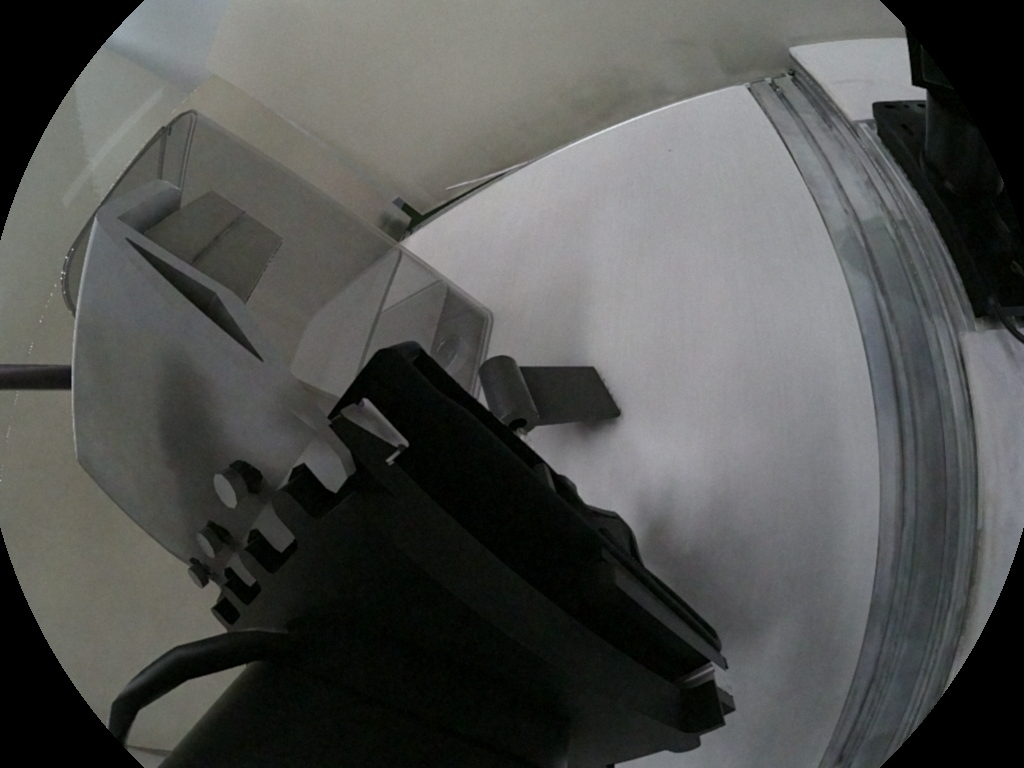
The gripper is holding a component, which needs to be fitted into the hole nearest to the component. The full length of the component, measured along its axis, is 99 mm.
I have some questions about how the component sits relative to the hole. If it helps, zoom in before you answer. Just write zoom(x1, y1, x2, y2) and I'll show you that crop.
zoom(460, 360, 560, 460)
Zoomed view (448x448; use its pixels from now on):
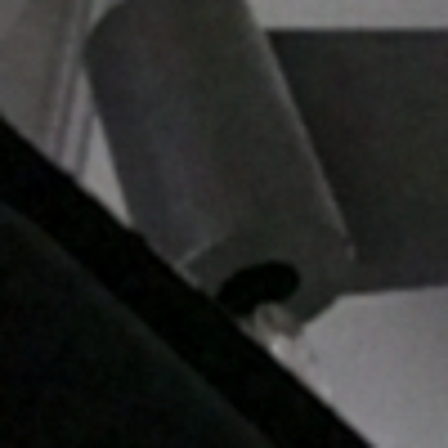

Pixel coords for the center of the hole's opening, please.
[257, 289]

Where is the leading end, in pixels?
[266, 308]

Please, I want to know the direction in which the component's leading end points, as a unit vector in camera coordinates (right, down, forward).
[-0.26, -0.62, 0.74]

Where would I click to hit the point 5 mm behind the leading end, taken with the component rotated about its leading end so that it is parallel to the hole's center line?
[278, 343]

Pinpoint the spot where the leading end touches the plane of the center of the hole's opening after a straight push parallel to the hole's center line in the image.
[246, 254]

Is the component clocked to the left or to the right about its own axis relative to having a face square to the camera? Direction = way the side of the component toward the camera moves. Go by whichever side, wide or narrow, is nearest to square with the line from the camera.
right

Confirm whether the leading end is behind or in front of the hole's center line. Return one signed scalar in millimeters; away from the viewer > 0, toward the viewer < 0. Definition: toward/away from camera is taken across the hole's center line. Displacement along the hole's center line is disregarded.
-7.7

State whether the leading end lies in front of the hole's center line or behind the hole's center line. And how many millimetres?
7.7 mm in front
